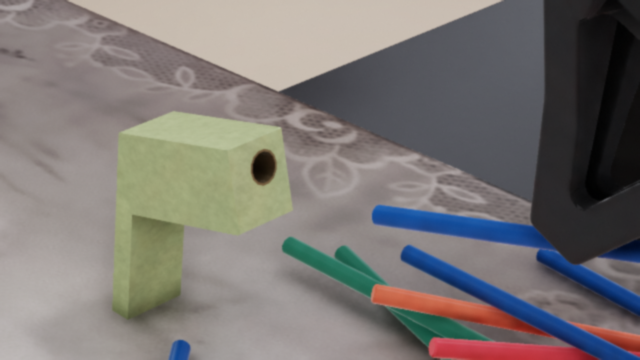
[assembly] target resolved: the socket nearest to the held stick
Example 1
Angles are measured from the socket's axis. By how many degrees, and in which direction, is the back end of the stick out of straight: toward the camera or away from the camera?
5°, away from the camera

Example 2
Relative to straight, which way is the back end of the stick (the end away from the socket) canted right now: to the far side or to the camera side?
Far side

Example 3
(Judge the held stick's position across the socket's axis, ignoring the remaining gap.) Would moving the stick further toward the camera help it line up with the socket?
Yes

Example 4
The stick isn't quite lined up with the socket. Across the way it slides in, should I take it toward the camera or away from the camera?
toward

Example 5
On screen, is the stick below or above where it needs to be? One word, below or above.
below

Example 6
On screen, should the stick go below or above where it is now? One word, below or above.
above

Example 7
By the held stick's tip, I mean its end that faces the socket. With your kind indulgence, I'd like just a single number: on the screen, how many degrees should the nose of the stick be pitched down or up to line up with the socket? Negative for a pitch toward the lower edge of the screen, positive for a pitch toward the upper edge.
+2°

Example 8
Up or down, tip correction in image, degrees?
Up 2°
